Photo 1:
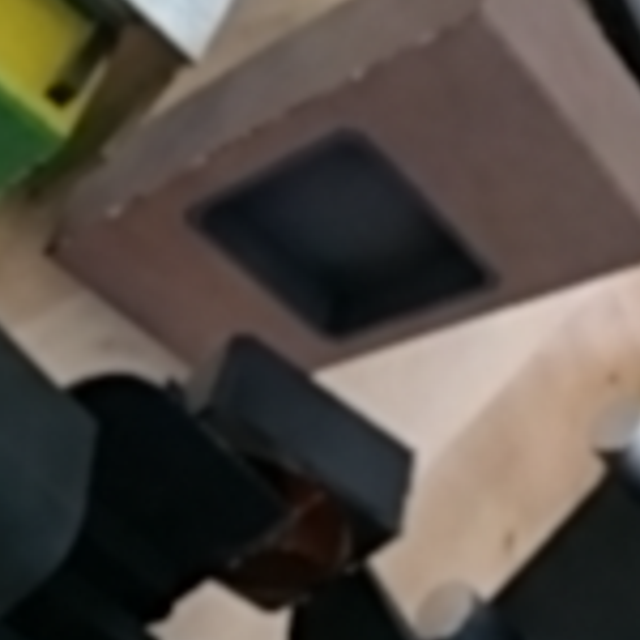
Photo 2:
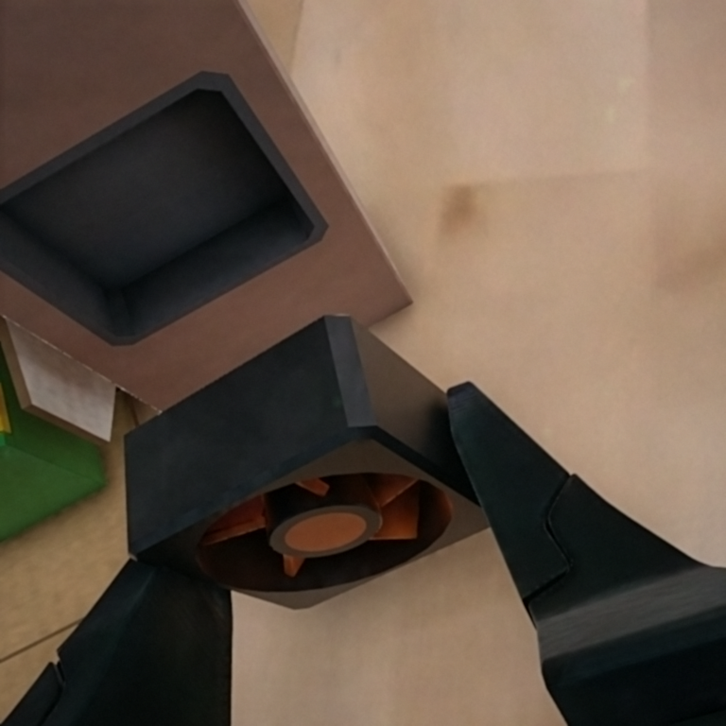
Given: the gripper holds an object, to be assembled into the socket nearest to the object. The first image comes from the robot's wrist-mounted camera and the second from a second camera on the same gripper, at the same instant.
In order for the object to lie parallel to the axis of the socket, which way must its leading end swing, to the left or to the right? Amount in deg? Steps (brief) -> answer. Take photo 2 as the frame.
Leading end at (305, 424)
20 mm back along its center line: (327, 538)
If it were straight, that would be at (351, 537)
The difference has a component of 23.7 px to the left
At about 6.84 px/mm, that's 23.7 / 6.84 = 3.5 mm
Its rear end leans asin(3.5 / 20) = 10° that way, so its leading end points to the right
=> Left, 10°

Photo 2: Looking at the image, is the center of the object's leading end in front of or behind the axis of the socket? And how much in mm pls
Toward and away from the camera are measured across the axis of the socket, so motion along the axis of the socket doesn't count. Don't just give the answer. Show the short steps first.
Photo 2: leading end at (305, 424), socket at (161, 230)
Photo 1: leading end at (270, 444), socket at (340, 248)
Let g be the gap along the axis, d the offset away from photo 2's camera, and s the offset to the right in photo 2
s ≈ 10.7 mm
In photo 2 it looks 35.4 mm out along the axis: 0.76 g + 0.65 d - 0.03 s = 35.4
In photo 1 it looks -2.0 mm across the axis (right is positive): -0.8 d + 0.6 s = -2.0
Solving: g = 38.0 mm, d = 10.5 mm
=> Behind, 10.5 mm

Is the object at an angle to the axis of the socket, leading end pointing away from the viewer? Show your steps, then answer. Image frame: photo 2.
If it were straight, the object would be seen about 65° from end-on
It's seen about 58° from end-on
Its rear end leans 65 - 58 = 7° toward the viewer, so its leading end points away from the viewer
=> Yes

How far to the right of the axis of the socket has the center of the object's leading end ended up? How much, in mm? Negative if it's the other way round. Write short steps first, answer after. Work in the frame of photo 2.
Leading end at (305, 424), socket at (161, 230)
Gap along the axis ≈ 38.1 mm
Pushed straight in, it lands at (234, 247)
Its miss has a component of 61.9 px to the right
Scale that way ≈ 5.79 px/mm
Offset = 61.9 / 5.79 = 10.7 mm
=> 10.7

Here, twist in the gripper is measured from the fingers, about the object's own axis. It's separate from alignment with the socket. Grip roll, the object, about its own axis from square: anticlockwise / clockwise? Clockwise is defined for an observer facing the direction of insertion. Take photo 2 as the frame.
Anticlockwise

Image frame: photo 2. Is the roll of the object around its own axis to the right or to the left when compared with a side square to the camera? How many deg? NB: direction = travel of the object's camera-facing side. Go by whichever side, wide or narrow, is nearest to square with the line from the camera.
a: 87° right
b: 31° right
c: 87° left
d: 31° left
d

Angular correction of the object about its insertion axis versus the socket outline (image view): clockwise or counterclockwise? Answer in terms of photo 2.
clockwise

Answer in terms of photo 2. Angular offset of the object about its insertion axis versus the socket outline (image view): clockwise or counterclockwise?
counterclockwise
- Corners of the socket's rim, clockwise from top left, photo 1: (189, 217), (352, 134), (494, 282), (330, 340)
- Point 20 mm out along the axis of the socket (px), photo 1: (316, 327)
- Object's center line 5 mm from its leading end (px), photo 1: (264, 463)
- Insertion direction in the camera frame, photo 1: [0.20, -0.85, 0.50]
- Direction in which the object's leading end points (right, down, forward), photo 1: [0.16, -0.73, 0.67]
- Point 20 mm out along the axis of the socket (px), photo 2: (194, 324)
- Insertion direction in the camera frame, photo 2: [-0.37, -0.80, 0.46]
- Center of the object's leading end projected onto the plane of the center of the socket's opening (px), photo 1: (317, 290)
